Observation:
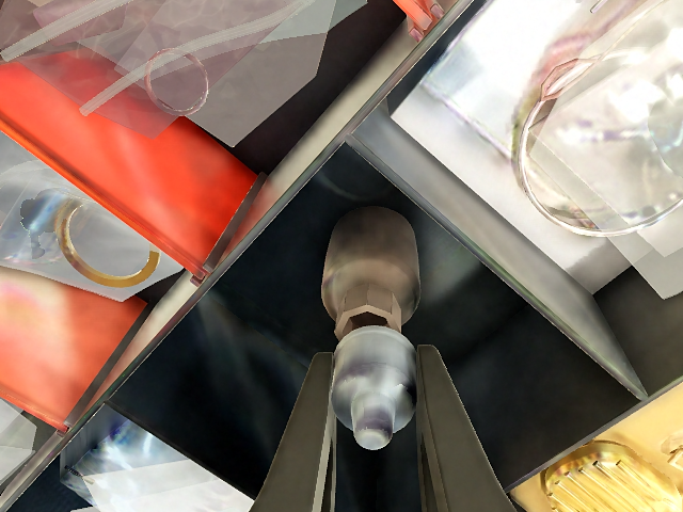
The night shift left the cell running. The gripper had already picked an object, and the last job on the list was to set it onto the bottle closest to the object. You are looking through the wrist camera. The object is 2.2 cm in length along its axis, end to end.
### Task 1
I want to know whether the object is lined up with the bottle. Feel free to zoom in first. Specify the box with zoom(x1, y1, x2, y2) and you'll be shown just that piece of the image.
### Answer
zoom(260, 250, 490, 480)
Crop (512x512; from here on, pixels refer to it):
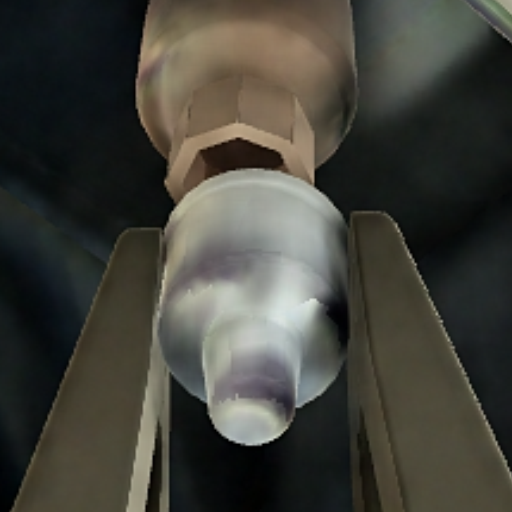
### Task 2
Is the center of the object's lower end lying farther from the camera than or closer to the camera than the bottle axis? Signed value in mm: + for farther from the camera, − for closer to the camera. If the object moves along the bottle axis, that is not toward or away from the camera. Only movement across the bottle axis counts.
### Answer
+6
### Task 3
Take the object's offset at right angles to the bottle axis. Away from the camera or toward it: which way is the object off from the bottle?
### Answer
away
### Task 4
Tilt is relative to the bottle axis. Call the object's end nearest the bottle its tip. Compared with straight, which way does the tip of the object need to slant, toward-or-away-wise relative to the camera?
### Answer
Toward the camera
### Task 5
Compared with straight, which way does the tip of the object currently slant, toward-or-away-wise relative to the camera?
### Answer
Away from the camera
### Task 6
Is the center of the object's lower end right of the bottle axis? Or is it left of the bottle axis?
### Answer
Right
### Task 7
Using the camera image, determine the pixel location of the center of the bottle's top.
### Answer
x=238, y=185
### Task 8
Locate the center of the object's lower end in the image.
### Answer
x=258, y=250
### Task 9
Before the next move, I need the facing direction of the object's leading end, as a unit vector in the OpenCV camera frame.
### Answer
[0.07, -0.40, 0.91]
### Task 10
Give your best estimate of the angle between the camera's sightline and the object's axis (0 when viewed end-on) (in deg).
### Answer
33.7
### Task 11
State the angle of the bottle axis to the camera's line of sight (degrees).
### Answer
35.1
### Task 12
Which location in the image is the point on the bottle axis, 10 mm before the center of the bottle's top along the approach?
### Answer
x=233, y=257
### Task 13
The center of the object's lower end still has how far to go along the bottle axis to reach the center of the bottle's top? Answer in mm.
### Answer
1 mm
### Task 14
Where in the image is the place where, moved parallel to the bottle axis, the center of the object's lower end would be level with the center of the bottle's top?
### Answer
x=258, y=241
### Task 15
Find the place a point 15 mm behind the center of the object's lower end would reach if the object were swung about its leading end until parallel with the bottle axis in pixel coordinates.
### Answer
x=251, y=369
